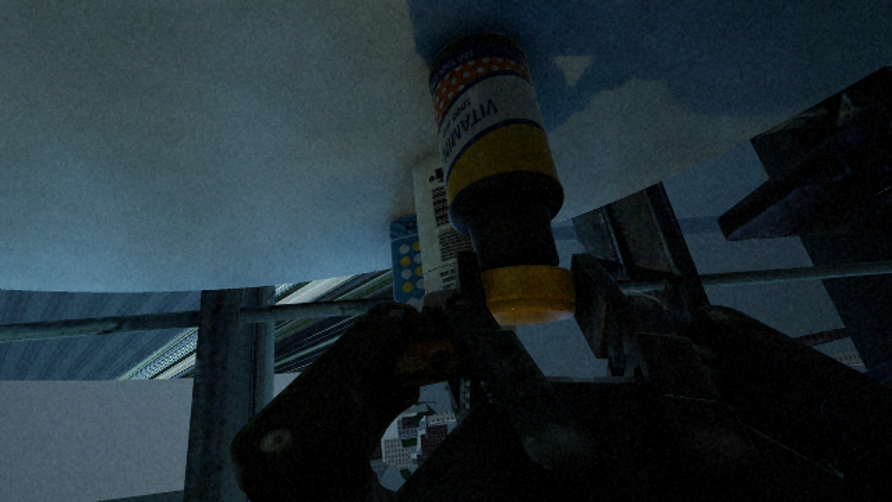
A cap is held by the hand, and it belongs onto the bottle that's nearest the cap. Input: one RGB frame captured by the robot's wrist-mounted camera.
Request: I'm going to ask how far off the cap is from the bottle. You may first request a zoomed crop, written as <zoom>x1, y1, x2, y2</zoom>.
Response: <zoom>430, 220, 580, 370</zoom>
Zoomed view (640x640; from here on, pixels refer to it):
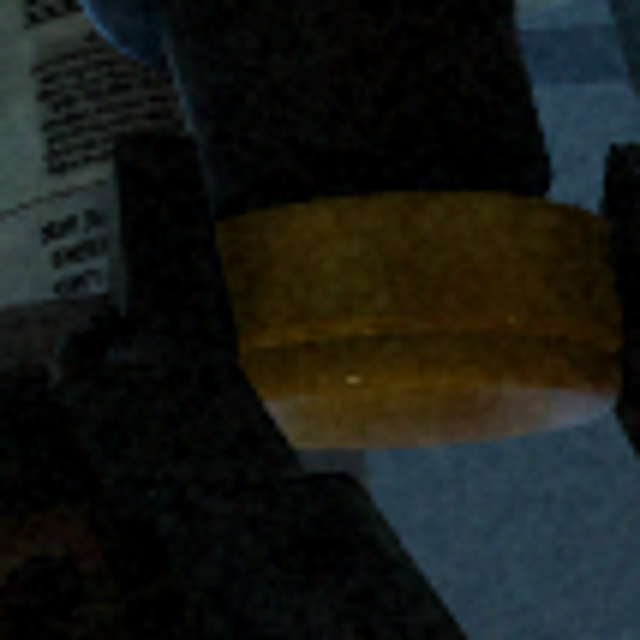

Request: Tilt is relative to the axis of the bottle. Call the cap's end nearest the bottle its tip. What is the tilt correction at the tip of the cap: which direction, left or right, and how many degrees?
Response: Left, 7°

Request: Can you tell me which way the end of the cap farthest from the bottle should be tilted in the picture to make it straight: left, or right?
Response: Right

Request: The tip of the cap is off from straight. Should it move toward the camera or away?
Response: away

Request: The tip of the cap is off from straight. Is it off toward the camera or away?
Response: toward

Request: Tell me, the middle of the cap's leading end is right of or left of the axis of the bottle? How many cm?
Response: left, 0.04 cm
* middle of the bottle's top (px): [378, 212]
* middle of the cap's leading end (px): [382, 251]
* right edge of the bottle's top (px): [556, 178]
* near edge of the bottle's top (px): [365, 147]
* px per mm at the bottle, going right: 11.2
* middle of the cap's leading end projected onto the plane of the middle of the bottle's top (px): [374, 213]
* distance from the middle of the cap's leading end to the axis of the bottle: 0.04 cm
